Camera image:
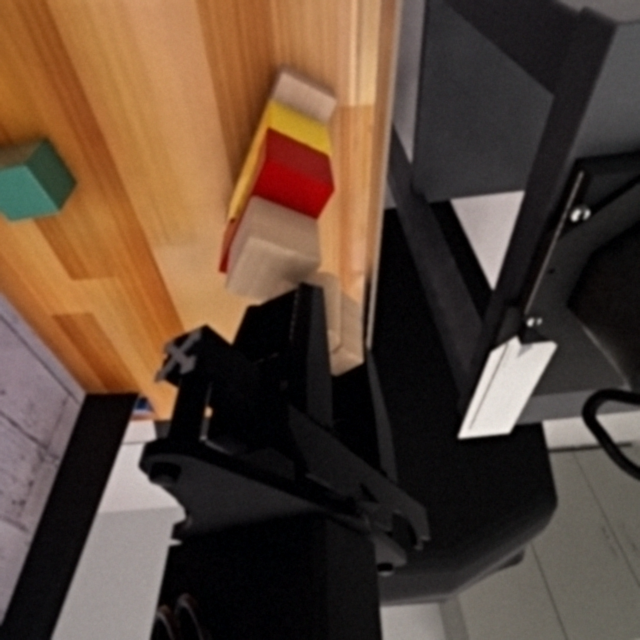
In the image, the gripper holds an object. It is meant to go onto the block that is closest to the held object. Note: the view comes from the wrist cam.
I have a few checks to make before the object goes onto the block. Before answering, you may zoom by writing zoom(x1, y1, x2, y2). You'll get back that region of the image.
zoom(180, 150, 470, 440)
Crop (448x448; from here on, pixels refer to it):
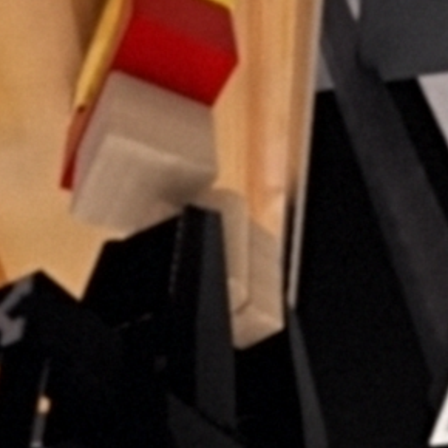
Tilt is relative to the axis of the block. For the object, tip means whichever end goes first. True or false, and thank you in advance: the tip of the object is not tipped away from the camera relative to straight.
True
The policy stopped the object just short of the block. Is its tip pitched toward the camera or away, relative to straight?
Its tip is pitched toward the camera.
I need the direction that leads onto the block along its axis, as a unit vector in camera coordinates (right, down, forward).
[-0.07, -0.74, 0.67]
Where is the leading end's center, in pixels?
(208, 230)
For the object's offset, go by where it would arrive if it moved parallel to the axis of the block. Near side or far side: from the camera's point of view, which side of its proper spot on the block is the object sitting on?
Far side
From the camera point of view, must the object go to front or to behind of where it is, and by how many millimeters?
To front, 1.3 mm
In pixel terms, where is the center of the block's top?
(143, 198)
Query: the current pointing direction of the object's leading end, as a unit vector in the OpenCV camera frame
[0.04, -0.77, 0.64]
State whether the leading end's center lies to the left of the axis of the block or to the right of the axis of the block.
right
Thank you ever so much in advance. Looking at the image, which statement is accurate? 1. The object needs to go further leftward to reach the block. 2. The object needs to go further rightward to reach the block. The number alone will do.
1
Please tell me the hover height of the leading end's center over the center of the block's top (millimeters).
10.5 mm
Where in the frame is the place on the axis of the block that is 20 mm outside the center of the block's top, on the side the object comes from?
(142, 258)
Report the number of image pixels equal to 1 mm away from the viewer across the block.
3.0
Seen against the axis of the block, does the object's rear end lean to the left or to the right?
left
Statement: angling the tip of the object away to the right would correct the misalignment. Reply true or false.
false
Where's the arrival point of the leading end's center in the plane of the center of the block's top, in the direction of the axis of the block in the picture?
(205, 200)
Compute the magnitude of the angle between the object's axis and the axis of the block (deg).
7°
